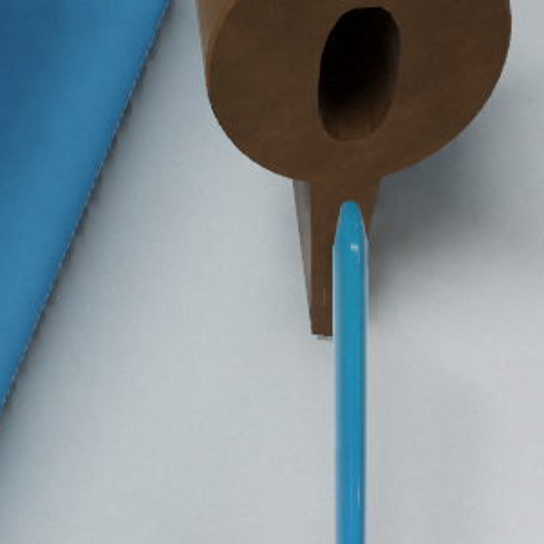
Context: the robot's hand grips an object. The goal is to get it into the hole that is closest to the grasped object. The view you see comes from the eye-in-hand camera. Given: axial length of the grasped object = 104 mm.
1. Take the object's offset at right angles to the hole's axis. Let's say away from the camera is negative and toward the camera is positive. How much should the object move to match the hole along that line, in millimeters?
+4 mm
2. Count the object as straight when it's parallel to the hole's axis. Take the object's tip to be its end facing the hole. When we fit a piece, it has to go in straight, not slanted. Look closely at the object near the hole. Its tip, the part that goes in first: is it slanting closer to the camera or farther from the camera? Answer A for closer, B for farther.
A
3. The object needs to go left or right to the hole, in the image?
Right
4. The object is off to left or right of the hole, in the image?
Left
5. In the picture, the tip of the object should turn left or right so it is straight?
left
